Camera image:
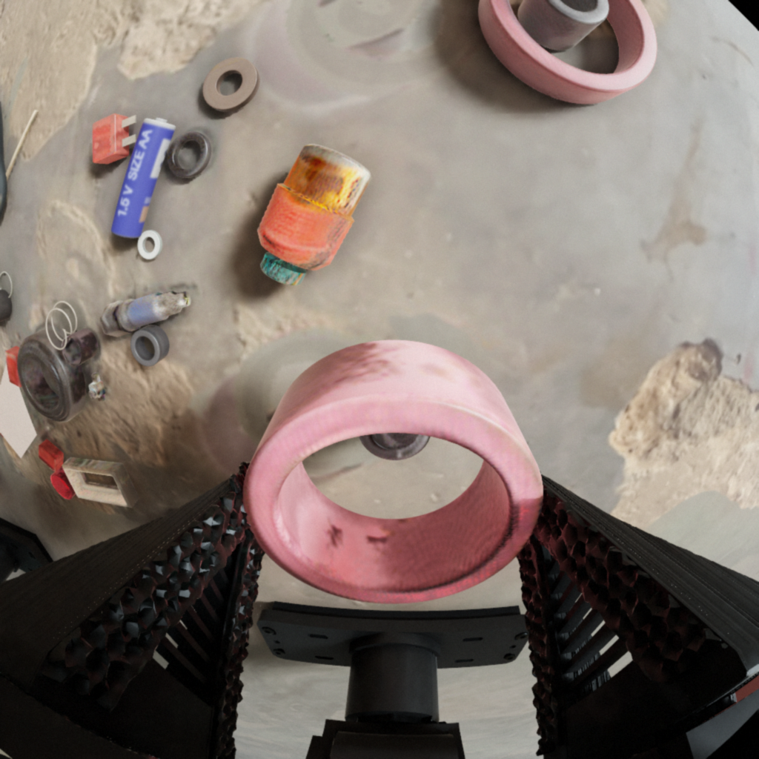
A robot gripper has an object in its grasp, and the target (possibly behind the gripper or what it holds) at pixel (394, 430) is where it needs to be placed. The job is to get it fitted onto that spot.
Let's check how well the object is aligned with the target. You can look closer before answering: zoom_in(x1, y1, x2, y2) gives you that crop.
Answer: zoom_in(220, 230, 620, 630)
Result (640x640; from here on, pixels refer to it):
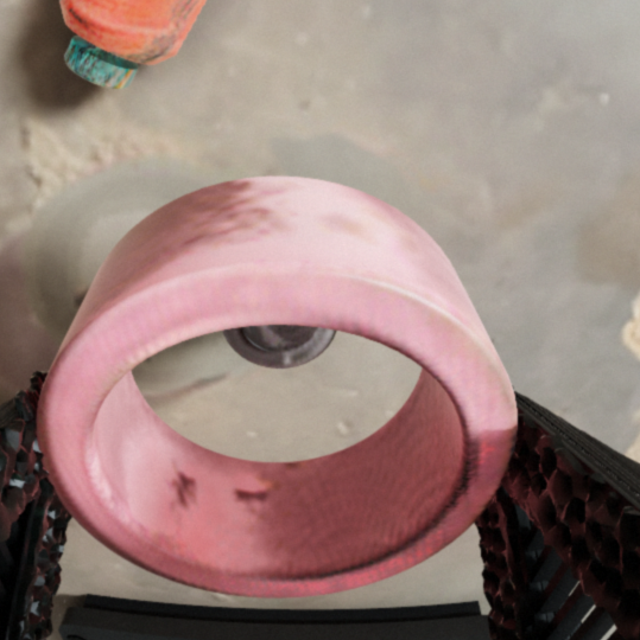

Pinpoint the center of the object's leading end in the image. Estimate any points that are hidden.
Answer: [276, 358]

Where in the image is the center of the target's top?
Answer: [279, 321]

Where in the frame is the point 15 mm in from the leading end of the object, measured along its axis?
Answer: [276, 415]

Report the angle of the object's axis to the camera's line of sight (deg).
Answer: 38°

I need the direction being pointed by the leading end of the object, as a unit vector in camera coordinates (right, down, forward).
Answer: [0.03, -0.44, 0.90]

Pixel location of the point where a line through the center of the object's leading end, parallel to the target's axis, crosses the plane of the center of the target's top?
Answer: [279, 281]

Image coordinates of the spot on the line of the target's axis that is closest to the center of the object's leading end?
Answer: [276, 403]

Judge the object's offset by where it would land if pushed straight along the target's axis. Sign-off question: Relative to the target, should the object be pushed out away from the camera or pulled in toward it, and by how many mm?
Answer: Out away from the camera, 10.4 mm

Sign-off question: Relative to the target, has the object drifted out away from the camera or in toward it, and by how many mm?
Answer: In toward the camera, 10.4 mm

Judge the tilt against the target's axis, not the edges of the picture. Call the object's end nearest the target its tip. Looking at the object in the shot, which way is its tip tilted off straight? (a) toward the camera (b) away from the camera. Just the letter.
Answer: a

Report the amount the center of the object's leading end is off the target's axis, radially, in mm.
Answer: 10.4 mm
